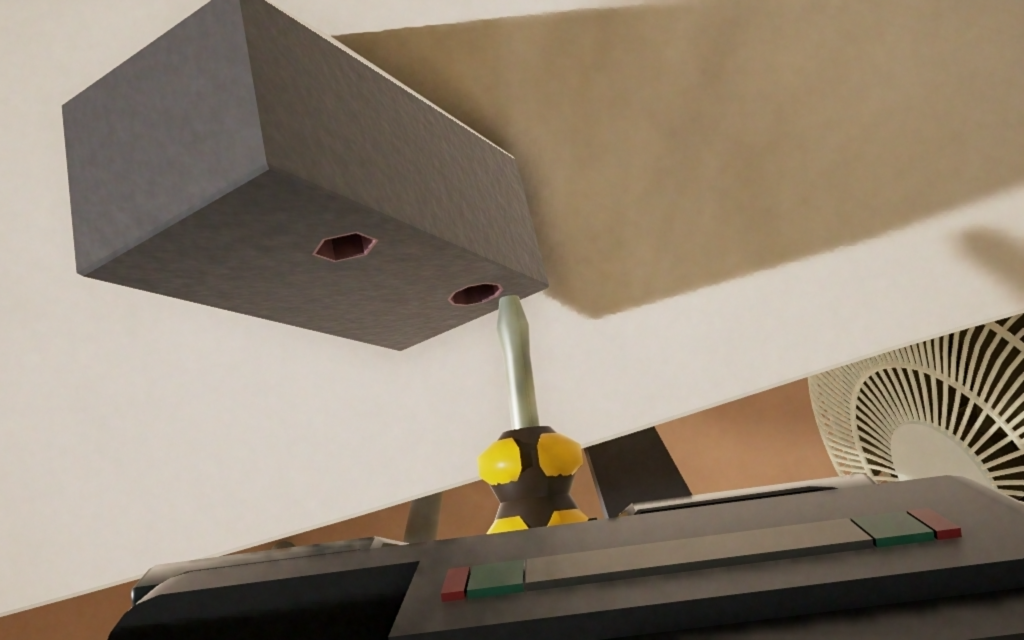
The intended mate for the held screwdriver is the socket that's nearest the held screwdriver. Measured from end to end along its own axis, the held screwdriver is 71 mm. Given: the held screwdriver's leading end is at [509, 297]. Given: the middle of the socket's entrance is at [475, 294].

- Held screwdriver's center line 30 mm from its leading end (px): [533, 478]
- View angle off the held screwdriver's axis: 76°
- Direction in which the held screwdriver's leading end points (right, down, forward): [-0.13, -0.97, 0.22]
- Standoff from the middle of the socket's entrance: 3.8 mm
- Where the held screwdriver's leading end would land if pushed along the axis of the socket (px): [504, 277]
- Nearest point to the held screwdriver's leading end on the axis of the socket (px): [480, 314]
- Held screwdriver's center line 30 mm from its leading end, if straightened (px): [552, 473]

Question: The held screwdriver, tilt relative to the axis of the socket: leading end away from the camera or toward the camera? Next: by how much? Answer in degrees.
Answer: Toward, 6°

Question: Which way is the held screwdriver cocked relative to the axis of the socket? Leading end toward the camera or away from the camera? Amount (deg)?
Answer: Toward, 6°

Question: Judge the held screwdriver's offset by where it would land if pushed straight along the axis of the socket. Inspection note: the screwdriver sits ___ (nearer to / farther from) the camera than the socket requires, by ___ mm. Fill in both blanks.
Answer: Nearer to, 4.9 mm

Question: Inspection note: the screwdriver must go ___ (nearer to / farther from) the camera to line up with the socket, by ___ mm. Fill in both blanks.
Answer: Farther from, 4.9 mm
